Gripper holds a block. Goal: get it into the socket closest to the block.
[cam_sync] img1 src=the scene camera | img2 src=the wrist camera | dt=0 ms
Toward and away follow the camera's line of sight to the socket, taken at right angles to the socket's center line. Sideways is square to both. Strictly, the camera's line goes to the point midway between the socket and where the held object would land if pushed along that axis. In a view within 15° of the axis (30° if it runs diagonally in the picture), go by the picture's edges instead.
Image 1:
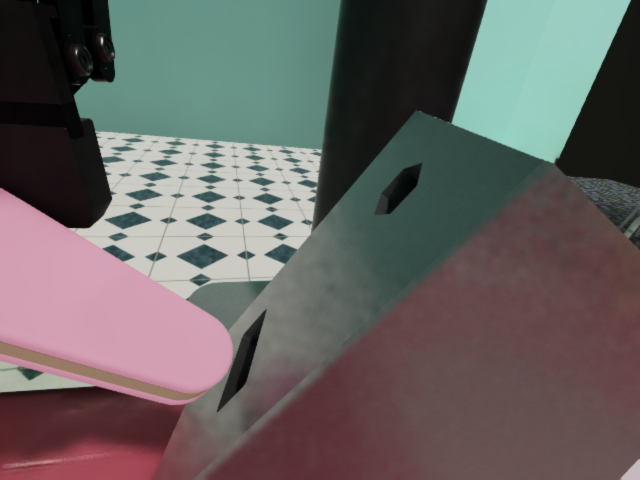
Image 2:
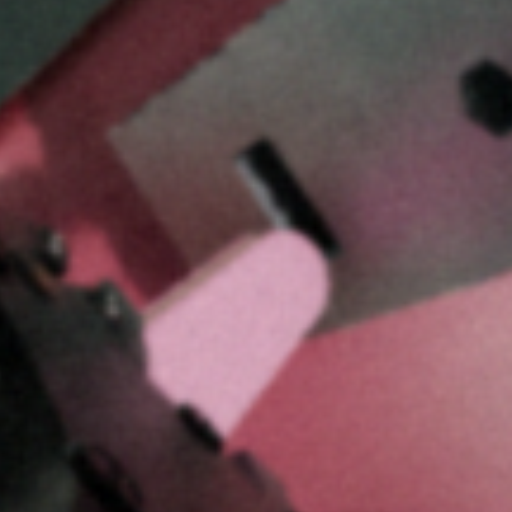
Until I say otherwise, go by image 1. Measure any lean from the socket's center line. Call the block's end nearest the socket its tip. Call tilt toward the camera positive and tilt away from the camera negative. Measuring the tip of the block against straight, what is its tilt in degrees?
-5°
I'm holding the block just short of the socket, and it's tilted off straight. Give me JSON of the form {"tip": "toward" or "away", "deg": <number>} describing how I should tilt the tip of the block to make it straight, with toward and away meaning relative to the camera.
{"tip": "toward", "deg": 5}
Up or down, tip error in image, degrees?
Up 3°
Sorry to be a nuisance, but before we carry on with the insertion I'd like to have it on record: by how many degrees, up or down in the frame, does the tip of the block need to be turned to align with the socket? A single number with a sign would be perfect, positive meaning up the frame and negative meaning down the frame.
-3°
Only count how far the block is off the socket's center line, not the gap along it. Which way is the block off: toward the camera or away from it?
Toward the camera, 6.6 mm.
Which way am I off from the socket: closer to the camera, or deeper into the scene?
Closer to the camera.
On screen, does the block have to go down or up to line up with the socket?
Up
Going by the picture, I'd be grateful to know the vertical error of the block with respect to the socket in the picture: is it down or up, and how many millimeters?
Down, 5.2 mm
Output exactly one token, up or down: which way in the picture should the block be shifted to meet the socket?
up
